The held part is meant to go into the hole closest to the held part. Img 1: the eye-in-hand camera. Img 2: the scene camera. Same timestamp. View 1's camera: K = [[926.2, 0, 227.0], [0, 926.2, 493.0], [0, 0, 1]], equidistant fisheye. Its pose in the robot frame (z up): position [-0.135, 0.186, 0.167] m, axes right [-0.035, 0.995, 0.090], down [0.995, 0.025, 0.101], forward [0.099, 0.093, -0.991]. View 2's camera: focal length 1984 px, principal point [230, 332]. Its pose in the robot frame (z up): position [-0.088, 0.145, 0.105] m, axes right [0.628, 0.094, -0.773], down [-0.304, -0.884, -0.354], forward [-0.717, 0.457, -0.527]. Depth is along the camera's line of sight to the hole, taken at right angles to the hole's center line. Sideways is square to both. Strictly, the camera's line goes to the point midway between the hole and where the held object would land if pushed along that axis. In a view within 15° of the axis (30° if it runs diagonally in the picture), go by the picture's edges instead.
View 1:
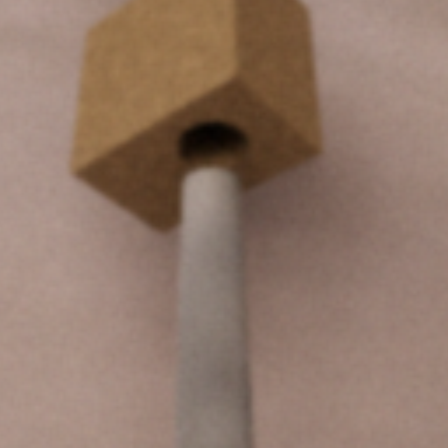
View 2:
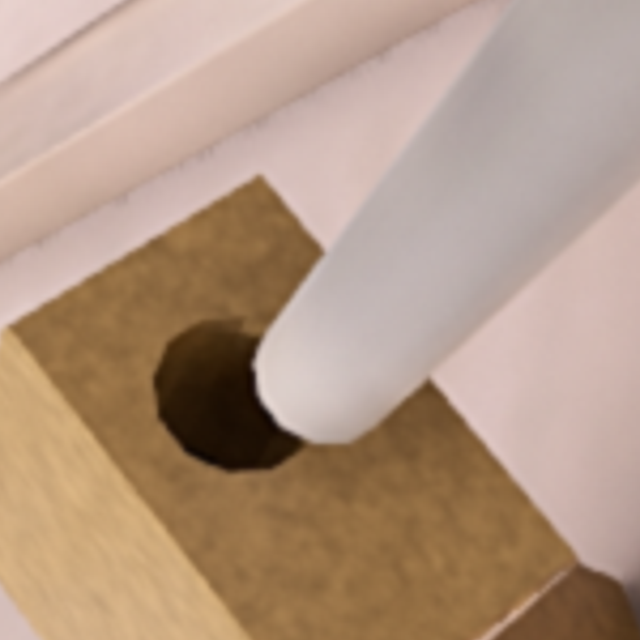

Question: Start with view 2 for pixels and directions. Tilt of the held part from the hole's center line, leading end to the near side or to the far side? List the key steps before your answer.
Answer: If it were straight, the held part would be seen about 29° from end-on
It's seen about 33° from end-on
Its rear end leans 33 - 29 = 4° to the far side, so its leading end points to the near side
=> near side

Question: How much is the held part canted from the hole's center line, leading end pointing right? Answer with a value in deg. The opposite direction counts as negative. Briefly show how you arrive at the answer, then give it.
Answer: Leading end at [320, 379]
30 mm back along its center line: [572, 101]
If it were straight, that would be at [497, 91]
The difference has a component of 70.3 px right
At about 23.3 px/mm, that's 70.3 / 23.3 = 3.0 mm
Its rear end leans asin(3.0 / 30) = 6° that way, so its leading end points left
=> -6

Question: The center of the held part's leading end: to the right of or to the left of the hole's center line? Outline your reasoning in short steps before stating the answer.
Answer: Leading end at [320, 379], hole at [237, 393]
Gap along the axis ≈ 3.3 mm
Pushed straight in, it lands at [306, 402]
Its miss has a component of 64.6 px right
Scale that way ≈ 17.46 px/mm
Offset = 64.6 / 17.46 = 3.7 mm
=> right
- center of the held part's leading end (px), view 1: [212, 183]
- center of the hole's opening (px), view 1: [213, 146]
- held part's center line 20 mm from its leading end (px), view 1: [213, 313]
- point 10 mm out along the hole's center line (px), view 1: [213, 202]
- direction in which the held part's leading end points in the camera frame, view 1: [-0.01, -0.97, 0.25]
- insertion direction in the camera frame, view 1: [-0.01, -0.93, 0.36]
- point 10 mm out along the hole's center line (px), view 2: [278, 316]
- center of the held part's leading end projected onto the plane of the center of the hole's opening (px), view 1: [212, 165]
